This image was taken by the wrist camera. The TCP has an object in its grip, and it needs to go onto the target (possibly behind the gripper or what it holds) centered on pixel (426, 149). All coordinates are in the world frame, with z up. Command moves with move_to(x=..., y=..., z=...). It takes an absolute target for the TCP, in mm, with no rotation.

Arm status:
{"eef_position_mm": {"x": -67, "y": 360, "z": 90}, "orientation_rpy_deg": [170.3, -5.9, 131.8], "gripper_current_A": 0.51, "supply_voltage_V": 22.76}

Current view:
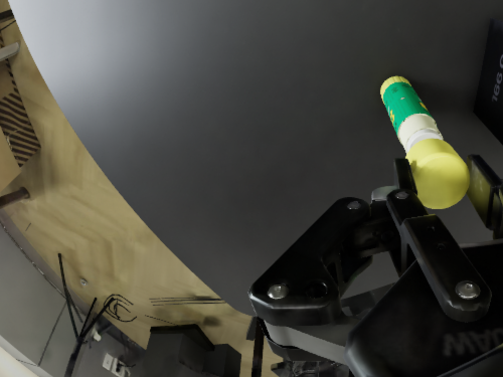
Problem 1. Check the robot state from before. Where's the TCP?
{"x": -67, "y": 360, "z": 90}
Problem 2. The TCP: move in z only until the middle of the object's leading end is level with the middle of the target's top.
move_to(x=-67, y=360, z=59)
